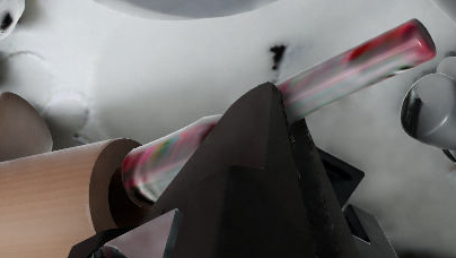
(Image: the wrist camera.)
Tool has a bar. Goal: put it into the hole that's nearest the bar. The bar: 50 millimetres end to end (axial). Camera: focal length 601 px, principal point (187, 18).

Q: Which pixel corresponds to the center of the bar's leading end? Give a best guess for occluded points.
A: (138, 181)
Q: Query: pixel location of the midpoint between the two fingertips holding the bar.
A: (269, 98)
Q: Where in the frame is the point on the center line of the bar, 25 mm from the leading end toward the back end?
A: (265, 121)
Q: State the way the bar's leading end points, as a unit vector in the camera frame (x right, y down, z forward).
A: [-0.76, 0.46, 0.45]
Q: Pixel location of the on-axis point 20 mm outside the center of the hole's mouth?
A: (235, 183)
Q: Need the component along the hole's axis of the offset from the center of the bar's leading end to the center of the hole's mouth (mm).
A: 2
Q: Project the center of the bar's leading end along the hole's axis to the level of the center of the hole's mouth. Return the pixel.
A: (127, 182)
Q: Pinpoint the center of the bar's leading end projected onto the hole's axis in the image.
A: (141, 196)
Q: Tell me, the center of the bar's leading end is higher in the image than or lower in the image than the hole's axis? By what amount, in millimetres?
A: 3 mm higher
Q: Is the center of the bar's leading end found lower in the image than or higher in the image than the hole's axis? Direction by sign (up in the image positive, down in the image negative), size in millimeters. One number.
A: +3
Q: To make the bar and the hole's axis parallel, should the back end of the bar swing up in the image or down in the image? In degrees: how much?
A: 13° down
